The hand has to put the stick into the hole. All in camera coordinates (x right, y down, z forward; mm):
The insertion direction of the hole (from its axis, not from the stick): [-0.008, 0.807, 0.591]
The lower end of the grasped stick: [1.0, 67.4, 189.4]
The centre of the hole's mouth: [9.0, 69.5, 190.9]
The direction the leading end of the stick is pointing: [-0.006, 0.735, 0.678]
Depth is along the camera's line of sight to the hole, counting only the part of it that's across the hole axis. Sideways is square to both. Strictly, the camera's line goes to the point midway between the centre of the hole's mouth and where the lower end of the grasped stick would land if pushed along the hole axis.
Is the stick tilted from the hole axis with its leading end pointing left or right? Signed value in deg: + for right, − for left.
-0.3

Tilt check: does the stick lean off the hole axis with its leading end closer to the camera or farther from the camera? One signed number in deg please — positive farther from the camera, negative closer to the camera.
+6.5

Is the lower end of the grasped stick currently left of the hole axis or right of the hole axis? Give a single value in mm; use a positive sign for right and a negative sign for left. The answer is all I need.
-8.0

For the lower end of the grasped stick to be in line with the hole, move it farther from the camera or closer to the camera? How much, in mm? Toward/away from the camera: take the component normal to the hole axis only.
farther, 0.5 mm
